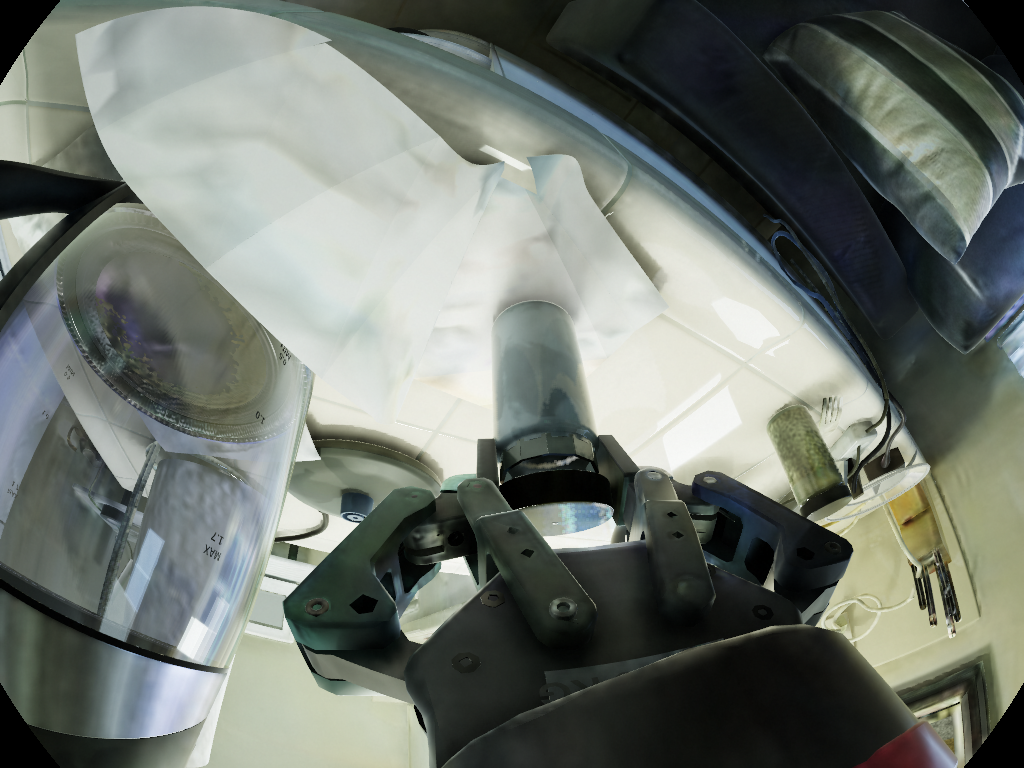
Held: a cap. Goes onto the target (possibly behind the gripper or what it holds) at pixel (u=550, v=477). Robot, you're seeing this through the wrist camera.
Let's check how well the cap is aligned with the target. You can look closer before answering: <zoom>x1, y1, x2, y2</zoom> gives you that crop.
<zoom>470, 400, 630, 560</zoom>
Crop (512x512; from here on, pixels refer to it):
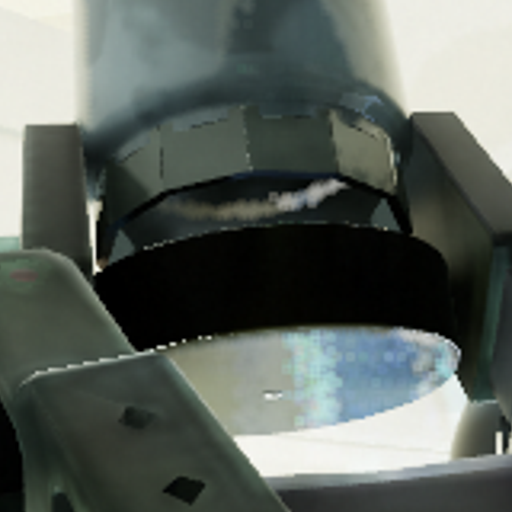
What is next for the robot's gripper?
Swing the cap's rear end 5° to the near side, pivoting on its leading end. Then guide it straight on.
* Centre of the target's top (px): [256, 249]
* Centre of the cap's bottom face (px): [262, 294]
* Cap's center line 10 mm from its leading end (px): [269, 374]
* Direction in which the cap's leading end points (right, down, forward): [-0.05, -0.82, 0.57]
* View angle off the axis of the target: 63°
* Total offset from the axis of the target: 0 mm
